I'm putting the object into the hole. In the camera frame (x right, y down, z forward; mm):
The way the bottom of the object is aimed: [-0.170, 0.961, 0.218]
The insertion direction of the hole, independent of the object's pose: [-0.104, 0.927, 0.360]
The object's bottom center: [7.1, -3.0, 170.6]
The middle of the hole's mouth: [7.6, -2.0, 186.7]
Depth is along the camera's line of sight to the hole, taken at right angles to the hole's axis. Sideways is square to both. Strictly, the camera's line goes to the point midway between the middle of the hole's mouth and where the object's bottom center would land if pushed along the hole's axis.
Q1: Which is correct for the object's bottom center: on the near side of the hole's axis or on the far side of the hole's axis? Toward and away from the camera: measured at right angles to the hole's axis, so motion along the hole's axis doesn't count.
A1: Near side

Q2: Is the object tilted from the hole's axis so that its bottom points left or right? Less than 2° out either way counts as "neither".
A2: Left

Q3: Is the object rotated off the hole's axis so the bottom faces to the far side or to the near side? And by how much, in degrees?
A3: Near side, 9°
